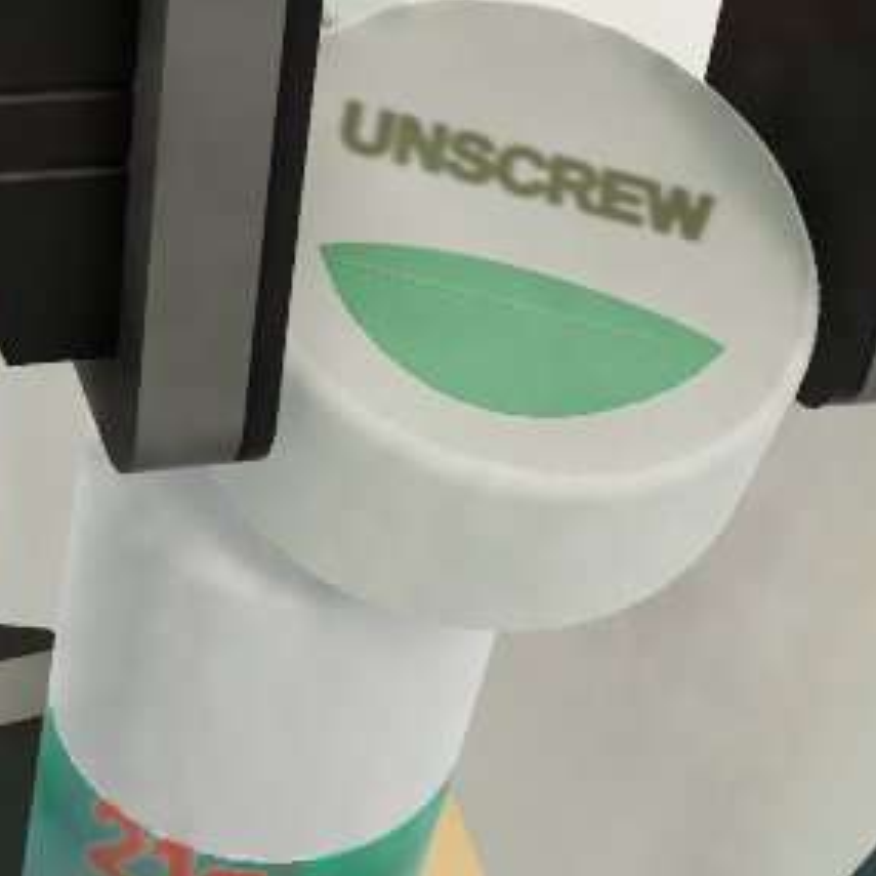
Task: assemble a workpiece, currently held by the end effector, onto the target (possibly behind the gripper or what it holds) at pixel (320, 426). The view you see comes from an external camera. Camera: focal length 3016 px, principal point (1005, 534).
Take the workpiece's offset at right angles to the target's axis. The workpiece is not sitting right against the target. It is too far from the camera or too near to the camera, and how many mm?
Too far from the camera, by 1.3 mm.
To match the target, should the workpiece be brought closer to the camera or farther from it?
Closer
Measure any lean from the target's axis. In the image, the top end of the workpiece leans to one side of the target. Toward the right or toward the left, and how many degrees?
Toward the right, 4.6°
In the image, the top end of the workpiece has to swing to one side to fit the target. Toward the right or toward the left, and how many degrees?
Toward the left, 4.6°
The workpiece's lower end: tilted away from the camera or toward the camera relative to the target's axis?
Away
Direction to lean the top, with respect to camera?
Away from the camera.
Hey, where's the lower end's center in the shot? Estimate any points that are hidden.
(471, 376)
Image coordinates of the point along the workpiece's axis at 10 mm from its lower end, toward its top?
(515, 271)
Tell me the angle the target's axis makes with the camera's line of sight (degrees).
43.1°
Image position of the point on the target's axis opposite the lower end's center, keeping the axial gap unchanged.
(334, 362)
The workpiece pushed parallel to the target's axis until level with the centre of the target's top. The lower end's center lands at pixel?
(455, 438)
